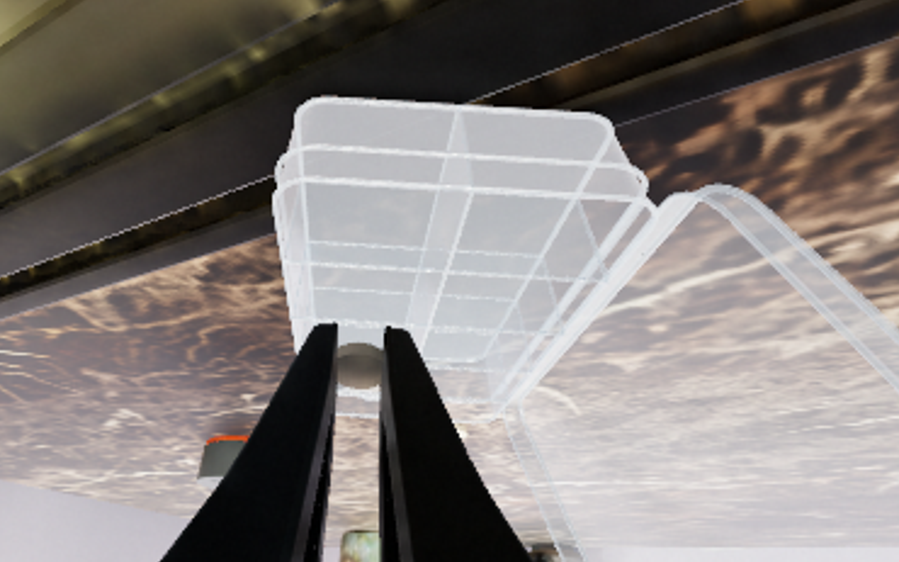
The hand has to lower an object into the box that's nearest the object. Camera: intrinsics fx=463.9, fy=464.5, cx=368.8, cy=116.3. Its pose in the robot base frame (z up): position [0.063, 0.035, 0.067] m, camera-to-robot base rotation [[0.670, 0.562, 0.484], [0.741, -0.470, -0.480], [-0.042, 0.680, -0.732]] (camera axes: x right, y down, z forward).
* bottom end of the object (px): (360, 354)
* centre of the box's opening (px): (358, 343)
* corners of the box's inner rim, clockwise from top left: (294, 318), (426, 326), (414, 365), (300, 358)
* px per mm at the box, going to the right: 4.1
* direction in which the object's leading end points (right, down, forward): [0.05, -0.51, 0.86]
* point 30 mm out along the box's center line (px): (349, 502)
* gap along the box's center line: 9 mm
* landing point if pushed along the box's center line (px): (362, 313)
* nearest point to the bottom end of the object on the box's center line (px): (356, 382)
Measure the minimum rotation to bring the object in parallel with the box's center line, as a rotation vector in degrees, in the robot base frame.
[8, 9, 0]
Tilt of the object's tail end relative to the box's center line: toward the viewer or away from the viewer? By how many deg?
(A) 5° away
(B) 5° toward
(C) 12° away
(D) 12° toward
D
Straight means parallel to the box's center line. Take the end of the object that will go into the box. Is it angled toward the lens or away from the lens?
Away from the lens
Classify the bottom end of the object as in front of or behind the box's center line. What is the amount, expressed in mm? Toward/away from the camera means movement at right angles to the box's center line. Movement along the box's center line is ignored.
in front, 17 mm
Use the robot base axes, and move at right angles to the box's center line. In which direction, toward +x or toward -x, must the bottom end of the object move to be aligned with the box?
+x
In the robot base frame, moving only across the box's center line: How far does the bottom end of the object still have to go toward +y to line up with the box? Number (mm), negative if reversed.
-12
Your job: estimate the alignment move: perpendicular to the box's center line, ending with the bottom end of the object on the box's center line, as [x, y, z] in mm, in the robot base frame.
[11.5, -12.0, 0.0]
